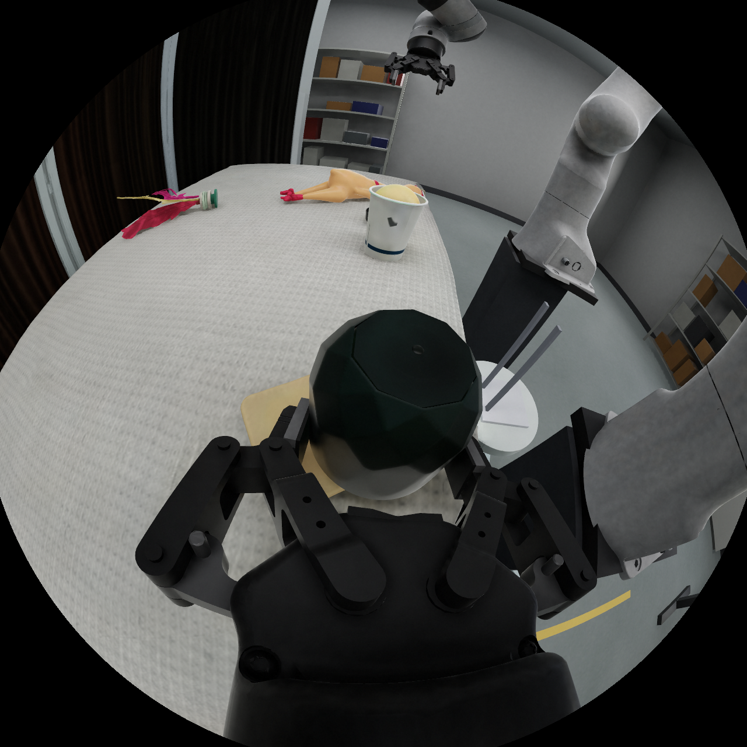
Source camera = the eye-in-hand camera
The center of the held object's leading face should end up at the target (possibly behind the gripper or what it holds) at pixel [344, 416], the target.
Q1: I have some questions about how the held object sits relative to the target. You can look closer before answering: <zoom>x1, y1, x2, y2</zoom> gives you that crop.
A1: <zoom>90, 230, 510, 650</zoom>
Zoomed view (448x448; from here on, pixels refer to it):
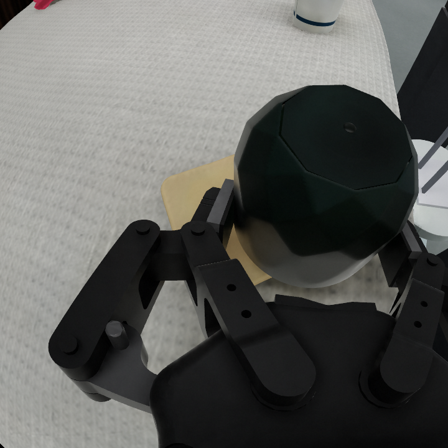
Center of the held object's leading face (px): x=308, y=214
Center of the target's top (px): x=271, y=198
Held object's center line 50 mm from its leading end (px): x=335, y=156
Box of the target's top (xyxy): [155, 124, 386, 302]
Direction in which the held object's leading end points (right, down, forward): [-0.18, 0.60, 0.78]
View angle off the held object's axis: 28°
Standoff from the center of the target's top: 9.8 mm
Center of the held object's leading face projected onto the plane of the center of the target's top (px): x=305, y=221
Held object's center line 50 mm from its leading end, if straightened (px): x=335, y=158
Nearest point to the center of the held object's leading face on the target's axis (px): x=273, y=190
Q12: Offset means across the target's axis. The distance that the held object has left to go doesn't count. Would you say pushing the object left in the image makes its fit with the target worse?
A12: No
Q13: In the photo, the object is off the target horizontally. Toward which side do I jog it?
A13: The left side
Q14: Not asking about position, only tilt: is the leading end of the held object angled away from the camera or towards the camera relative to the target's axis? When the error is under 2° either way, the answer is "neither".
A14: neither
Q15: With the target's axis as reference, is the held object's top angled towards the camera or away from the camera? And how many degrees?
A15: Away, 1°
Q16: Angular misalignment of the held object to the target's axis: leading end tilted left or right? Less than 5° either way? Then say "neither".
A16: neither
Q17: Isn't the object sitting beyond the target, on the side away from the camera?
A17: No
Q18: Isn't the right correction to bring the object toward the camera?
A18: No
